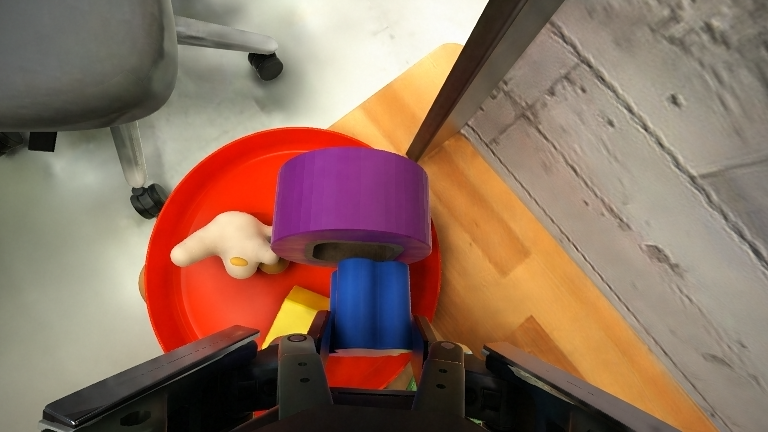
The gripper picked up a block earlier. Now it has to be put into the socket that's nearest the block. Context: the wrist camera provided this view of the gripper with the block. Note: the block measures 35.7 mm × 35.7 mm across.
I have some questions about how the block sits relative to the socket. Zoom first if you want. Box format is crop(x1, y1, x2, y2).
crop(280, 180, 480, 380)
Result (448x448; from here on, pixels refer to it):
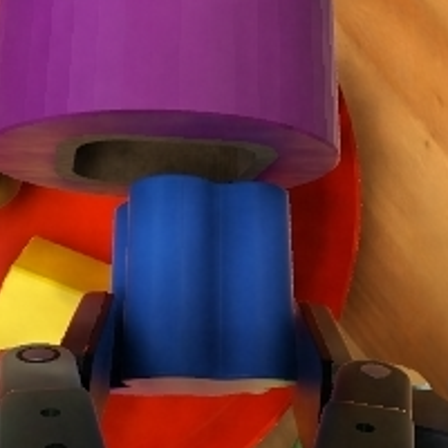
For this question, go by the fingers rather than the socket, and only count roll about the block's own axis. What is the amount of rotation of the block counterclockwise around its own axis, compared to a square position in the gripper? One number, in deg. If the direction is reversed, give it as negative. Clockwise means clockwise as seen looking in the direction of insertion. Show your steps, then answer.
Across its leading end, its midline runs from [122, 195] to [272, 208]
Square in the fingers, that would run from [120, 202] to [277, 202]
So it's rolled about 15° clockwise
Answer: -15
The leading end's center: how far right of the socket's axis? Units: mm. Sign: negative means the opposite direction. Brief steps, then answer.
Leading end at [199, 202], socket at [162, 164]
Gap along the axis ≈ 5.1 mm
Pushed straight in, it lands at [199, 180]
Its miss has a component of 37.8 px right
Scale that way ≈ 4.52 px/mm
Offset = 37.8 / 4.52 = 8.4 mm
Answer: 8.4
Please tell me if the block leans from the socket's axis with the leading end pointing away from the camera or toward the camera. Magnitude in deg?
Away, 7 deg
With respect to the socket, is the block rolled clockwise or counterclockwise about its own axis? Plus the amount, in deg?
Clockwise, 6 deg
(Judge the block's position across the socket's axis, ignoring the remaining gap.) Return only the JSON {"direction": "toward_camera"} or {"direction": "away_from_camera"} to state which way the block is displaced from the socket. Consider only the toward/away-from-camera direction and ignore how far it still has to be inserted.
{"direction": "away_from_camera"}
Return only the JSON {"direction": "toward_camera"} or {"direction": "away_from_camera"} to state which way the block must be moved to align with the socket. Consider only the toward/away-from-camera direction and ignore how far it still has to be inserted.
{"direction": "toward_camera"}
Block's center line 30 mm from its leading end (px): [199, 338]
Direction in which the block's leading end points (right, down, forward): [-0.02, -0.90, 0.44]
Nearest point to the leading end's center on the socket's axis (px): [161, 188]
